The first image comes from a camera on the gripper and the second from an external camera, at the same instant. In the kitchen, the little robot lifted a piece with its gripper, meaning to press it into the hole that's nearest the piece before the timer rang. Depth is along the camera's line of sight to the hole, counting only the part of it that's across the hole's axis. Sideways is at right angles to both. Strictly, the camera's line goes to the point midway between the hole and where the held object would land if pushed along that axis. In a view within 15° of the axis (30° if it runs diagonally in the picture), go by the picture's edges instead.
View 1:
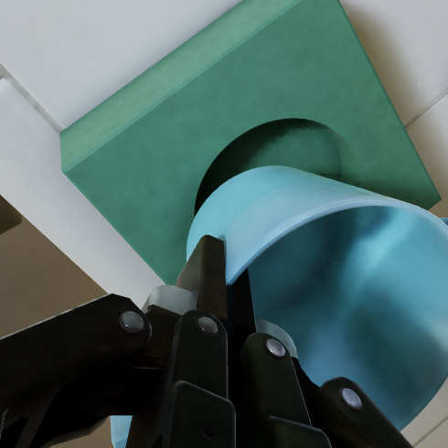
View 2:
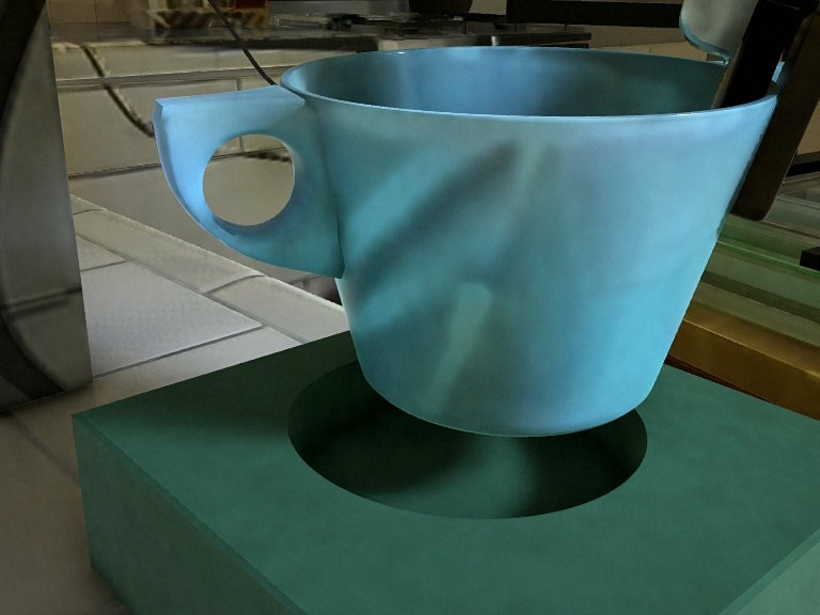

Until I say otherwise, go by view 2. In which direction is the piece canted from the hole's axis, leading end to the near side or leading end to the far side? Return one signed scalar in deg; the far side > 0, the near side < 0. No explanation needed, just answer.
2.3
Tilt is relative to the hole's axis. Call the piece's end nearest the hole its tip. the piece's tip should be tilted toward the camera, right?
yes
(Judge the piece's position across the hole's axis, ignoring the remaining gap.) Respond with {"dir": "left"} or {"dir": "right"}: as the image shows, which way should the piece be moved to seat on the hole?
{"dir": "left"}
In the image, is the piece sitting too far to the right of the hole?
Yes
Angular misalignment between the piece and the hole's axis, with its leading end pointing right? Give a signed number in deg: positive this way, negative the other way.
0.5
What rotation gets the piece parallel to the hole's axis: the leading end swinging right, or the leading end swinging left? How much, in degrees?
0.5° left
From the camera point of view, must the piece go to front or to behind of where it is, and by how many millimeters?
To front, 13.5 mm
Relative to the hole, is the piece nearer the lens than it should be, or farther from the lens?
Farther
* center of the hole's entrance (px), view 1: [281, 202]
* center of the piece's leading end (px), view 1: [261, 237]
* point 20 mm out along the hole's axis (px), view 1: [301, 226]
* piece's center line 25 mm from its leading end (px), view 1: [287, 270]
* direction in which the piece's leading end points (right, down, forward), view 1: [-0.30, -0.25, 0.92]
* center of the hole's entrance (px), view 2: [465, 416]
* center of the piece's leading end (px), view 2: [504, 365]
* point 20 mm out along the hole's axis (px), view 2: [469, 332]
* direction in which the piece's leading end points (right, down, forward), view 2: [-0.01, 0.92, 0.39]
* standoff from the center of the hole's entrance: 6.8 mm
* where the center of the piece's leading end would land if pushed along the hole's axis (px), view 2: [503, 392]
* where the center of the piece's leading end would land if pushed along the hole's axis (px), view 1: [256, 229]
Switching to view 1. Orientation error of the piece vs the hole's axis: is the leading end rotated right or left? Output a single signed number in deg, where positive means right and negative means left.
-2.0
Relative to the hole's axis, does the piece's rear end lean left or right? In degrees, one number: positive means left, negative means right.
-2.0
